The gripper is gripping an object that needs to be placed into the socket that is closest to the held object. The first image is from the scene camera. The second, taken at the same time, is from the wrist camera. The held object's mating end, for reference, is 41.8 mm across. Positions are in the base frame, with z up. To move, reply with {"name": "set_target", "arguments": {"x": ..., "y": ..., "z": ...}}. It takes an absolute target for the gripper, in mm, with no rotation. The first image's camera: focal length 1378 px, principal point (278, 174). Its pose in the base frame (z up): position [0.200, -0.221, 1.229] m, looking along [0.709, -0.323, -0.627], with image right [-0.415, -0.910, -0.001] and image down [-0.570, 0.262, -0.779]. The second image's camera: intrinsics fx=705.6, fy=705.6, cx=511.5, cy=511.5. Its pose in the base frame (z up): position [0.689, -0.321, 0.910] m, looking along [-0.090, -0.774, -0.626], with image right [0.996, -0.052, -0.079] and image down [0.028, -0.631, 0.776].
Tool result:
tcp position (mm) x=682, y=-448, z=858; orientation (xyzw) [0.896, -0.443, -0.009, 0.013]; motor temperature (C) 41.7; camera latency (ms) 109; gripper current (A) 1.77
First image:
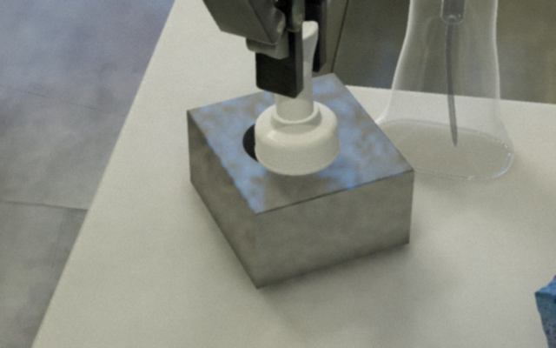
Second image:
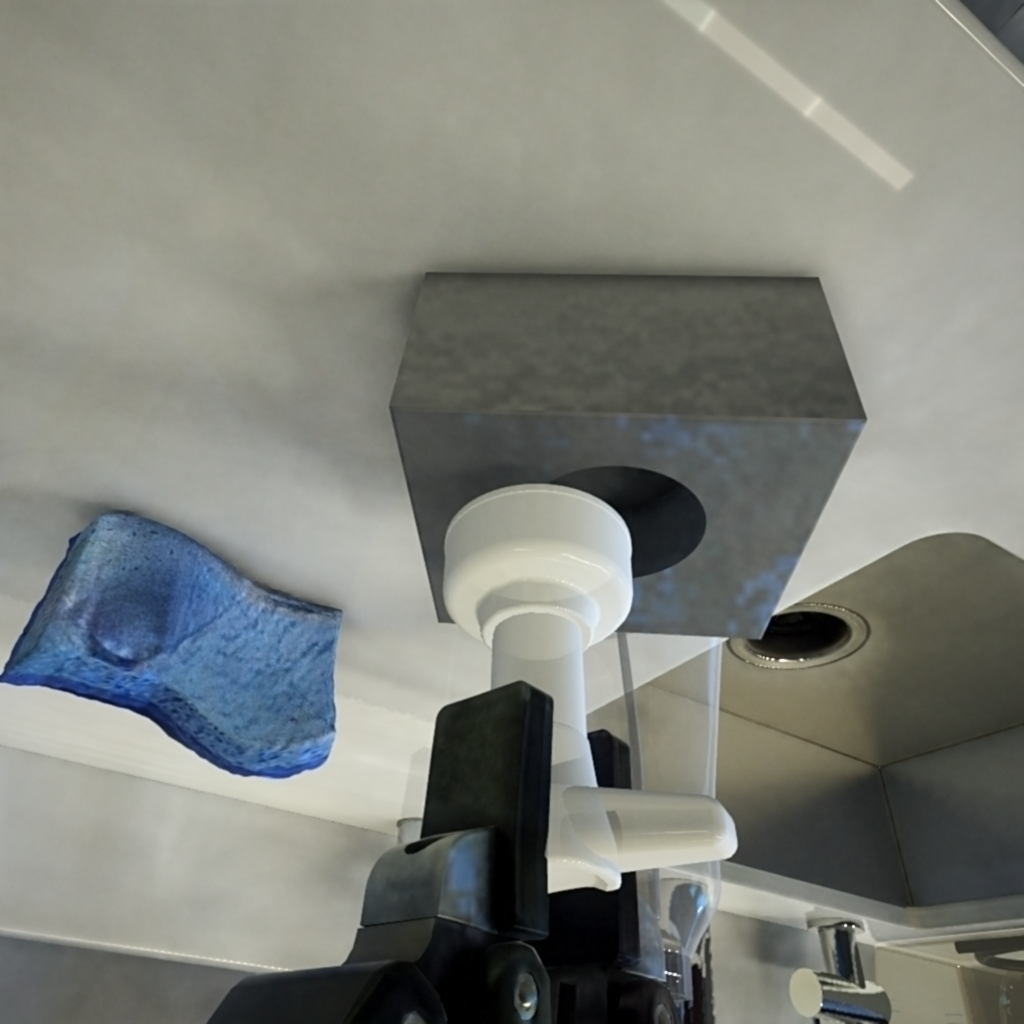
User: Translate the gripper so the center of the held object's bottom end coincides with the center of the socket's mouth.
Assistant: {"name": "set_target", "arguments": {"x": 699, "y": -449, "z": 851}}
